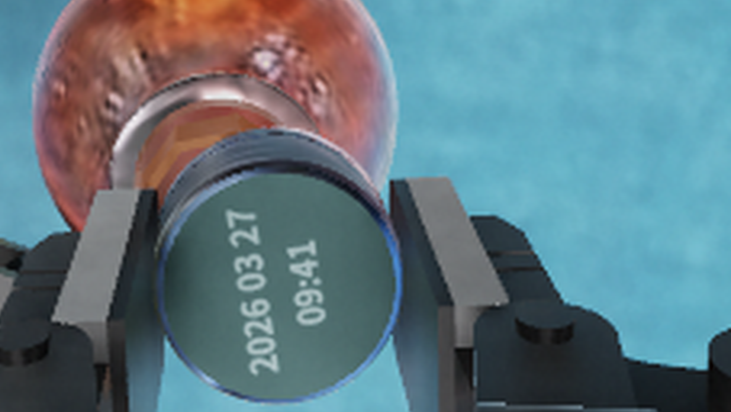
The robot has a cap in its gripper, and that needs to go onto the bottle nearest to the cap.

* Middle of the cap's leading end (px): [273, 241]
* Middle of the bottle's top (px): [222, 212]
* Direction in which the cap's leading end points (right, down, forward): [-0.04, -0.10, 0.99]
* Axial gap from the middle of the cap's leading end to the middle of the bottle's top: 20.7 mm
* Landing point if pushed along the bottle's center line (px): [265, 189]

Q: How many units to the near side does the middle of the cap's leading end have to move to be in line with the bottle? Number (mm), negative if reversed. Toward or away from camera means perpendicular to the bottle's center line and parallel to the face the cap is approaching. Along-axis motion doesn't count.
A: -2.6

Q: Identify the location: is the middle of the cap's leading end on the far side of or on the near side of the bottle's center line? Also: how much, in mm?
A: 2.6 mm to the near side

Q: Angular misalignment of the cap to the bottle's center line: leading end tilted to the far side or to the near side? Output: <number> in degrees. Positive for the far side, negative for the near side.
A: 1
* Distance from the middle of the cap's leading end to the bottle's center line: 6.7 mm
